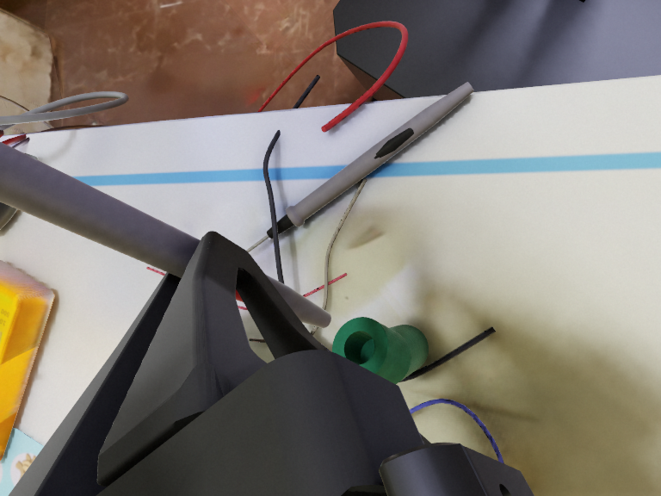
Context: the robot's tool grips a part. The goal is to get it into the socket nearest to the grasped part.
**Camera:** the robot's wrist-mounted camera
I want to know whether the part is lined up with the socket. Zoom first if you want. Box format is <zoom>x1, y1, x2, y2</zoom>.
<zoom>260, 240, 430, 410</zoom>
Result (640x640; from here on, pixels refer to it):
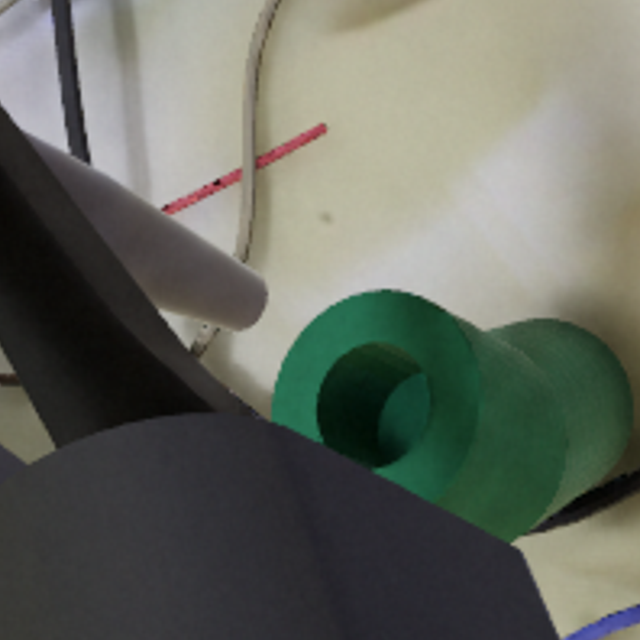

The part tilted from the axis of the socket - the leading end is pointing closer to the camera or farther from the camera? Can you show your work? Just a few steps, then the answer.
If it were straight, the part would be seen about 34° from end-on
It's seen about 39° from end-on
Its tail end leans 39 - 34 = 5° farther from the camera, so its leading end points closer to the camera
So: closer

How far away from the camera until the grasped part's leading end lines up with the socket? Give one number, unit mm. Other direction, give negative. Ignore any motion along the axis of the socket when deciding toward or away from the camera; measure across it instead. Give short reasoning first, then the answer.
Leading end at (243, 301), socket at (371, 405)
Gap along the axis ≈ 35.1 mm
Pushed straight in, it lands at (404, 376)
Its miss has a component of 19.3 px closer to the camera
Scale that way ≈ 7.98 px/mm
Offset = 19.3 / 7.98 = 2.4 mm
So: 2.4
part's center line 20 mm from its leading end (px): (112, 241)
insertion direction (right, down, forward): [0.50, 0.35, 0.79]
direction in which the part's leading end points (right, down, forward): [0.56, 0.37, 0.74]
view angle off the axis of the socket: 29°
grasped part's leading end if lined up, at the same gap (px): (206, 335)
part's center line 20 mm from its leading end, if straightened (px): (126, 246)
